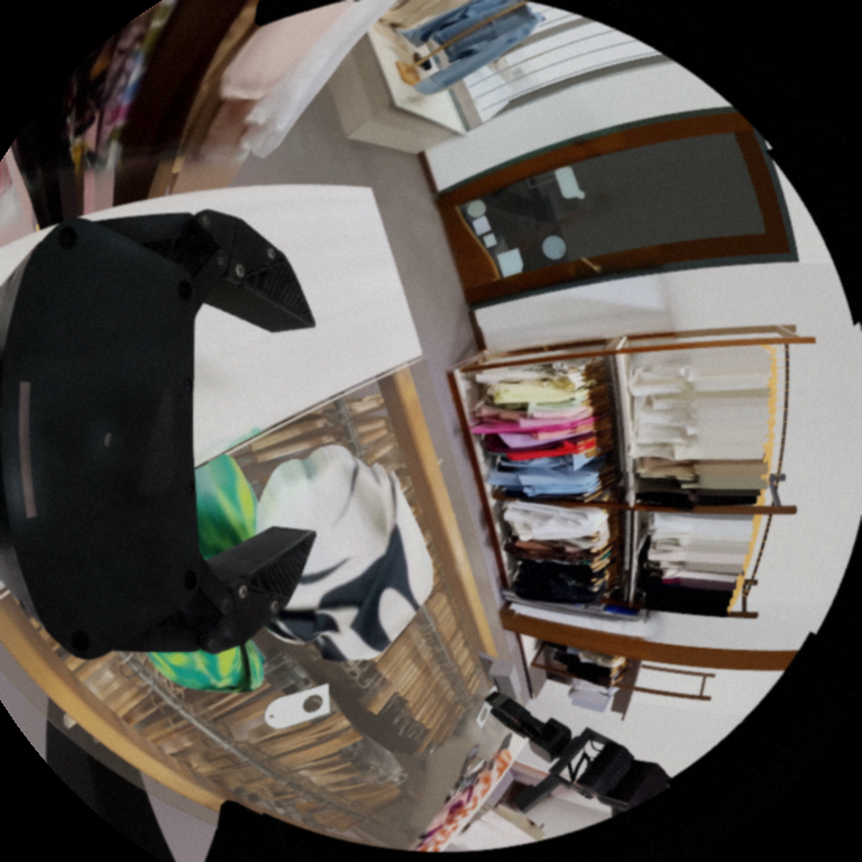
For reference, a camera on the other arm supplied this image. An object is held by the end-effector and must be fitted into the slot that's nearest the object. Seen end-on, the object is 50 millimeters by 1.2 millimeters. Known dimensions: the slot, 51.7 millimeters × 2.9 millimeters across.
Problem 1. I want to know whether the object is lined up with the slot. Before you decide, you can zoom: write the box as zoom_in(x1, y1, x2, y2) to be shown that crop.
zoom_in(420, 640, 540, 760)
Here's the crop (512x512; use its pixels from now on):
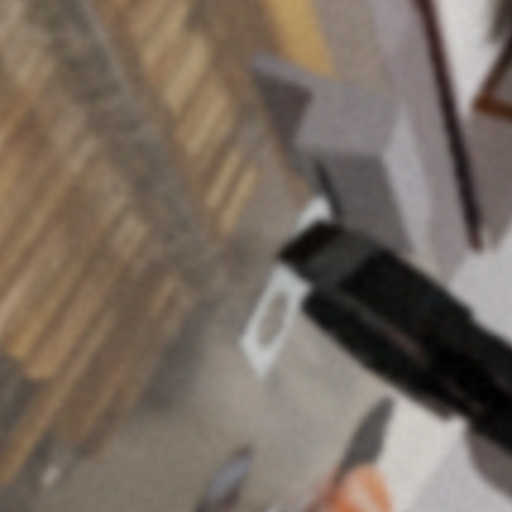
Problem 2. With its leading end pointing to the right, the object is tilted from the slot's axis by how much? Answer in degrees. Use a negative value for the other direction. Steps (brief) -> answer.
Leading end at [326, 203]
50 mm back along its center line: [284, 292]
If it were straight, that would be at [289, 294]
The difference has a component of 5.6 px to the left
At about 2.25 px/mm, that's 5.6 / 2.25 = 2.5 mm
Its rear end leans asin(2.5 / 50) = 3° that way, so its leading end points to the right
Final answer: 3
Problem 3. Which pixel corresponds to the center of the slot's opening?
[329, 191]
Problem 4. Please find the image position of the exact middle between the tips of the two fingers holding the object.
[302, 259]
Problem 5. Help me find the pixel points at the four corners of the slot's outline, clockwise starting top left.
[316, 165], [322, 166], [341, 215], [335, 214]
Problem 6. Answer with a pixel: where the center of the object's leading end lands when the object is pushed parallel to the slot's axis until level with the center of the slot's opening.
[327, 200]
